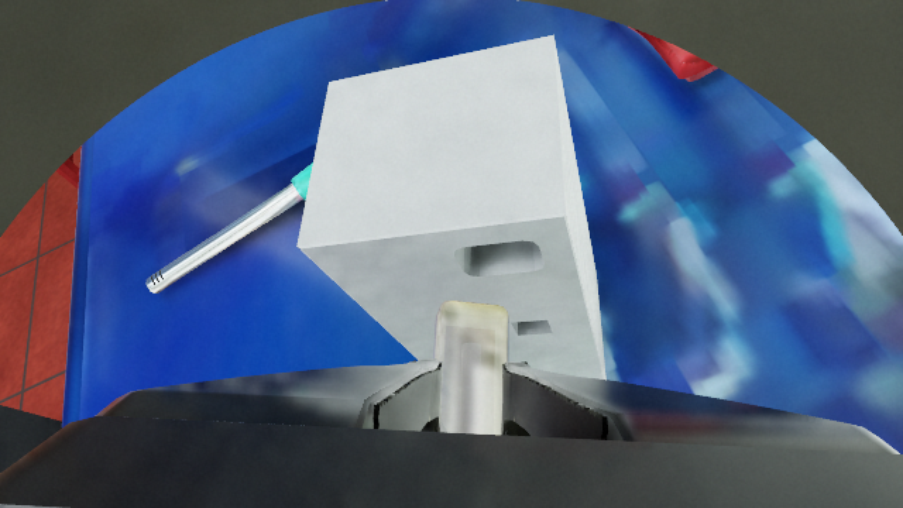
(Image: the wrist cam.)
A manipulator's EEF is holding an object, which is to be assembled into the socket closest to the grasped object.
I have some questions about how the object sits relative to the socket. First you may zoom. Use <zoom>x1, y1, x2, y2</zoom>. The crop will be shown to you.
<zoom>330, 200, 600, 470</zoom>
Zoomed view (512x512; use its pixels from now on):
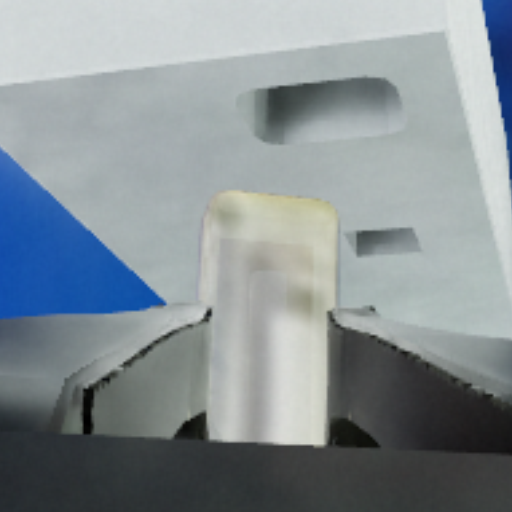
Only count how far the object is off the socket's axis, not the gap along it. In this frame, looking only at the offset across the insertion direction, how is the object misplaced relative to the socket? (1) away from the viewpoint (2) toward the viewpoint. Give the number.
2
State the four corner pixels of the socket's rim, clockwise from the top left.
[227, 92], [392, 73], [411, 132], [261, 147]
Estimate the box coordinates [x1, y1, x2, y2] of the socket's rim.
[227, 73, 411, 147]
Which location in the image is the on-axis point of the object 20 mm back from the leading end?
[263, 387]
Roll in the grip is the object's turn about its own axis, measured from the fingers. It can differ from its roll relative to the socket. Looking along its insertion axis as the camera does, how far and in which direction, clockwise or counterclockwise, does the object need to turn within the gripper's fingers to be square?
It needs to turn 9° counterclockwise in the fingers.
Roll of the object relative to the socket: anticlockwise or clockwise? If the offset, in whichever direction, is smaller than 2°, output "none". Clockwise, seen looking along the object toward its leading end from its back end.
clockwise
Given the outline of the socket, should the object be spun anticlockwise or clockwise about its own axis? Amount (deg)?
anticlockwise, 26°
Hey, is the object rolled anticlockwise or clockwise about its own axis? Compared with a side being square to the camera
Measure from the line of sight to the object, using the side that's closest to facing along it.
clockwise
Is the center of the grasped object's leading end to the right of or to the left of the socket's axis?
left
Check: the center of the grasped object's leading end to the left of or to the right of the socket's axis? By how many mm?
left, 6 mm
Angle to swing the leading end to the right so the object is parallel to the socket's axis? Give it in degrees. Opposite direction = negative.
-1
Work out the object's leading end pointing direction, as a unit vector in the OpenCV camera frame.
[0.05, -0.91, 0.42]
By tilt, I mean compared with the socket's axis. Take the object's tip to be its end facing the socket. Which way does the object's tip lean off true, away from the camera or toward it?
Toward
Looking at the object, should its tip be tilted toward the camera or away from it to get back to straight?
away
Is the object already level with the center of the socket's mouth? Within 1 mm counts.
no
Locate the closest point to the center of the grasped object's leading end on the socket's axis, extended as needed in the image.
[322, 210]
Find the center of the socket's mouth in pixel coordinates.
[322, 112]
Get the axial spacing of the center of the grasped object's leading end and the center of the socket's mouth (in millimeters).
12 mm
